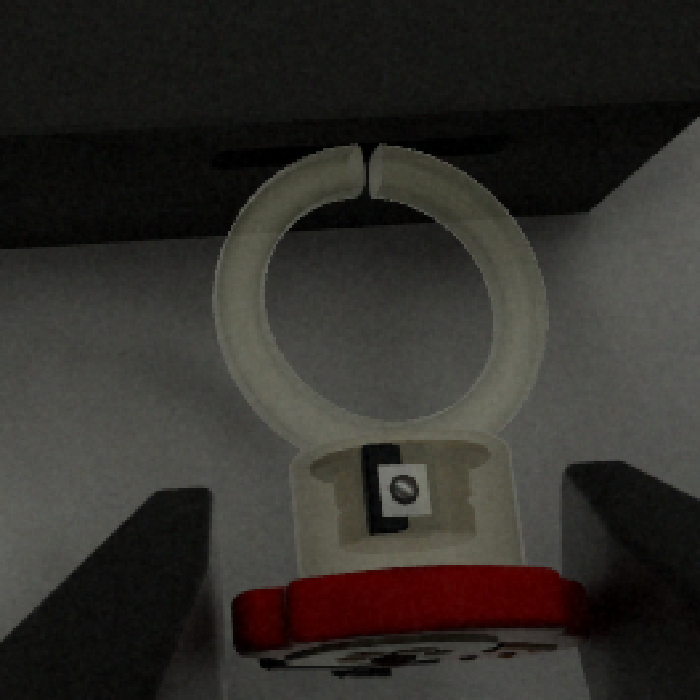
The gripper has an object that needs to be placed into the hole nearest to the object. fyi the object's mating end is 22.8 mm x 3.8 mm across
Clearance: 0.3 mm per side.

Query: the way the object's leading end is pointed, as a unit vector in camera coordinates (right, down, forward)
[-0.07, -0.93, 0.36]
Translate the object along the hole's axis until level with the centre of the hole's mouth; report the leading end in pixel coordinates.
(358, 109)
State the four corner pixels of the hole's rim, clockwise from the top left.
(216, 150), (519, 134), (502, 153), (210, 169)
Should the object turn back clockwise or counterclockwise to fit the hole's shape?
counterclockwise
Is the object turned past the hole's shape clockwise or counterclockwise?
clockwise
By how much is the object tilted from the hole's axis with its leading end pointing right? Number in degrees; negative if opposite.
1
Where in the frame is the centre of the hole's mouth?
(363, 152)
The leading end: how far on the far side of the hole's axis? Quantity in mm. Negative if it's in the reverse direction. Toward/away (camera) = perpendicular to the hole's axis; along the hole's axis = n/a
-10
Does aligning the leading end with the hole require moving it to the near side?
No
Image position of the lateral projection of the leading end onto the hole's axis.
(368, 190)
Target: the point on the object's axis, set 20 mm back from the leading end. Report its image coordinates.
(395, 430)
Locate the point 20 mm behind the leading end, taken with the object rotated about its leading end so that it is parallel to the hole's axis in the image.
(401, 433)
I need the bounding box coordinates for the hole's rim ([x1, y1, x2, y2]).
[210, 134, 519, 169]
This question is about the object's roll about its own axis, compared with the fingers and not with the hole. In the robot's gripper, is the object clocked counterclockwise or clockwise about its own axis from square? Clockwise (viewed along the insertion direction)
Clockwise
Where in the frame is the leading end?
(363, 150)
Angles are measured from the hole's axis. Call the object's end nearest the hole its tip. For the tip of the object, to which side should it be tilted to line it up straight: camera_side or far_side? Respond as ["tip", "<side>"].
["tip", "camera_side"]
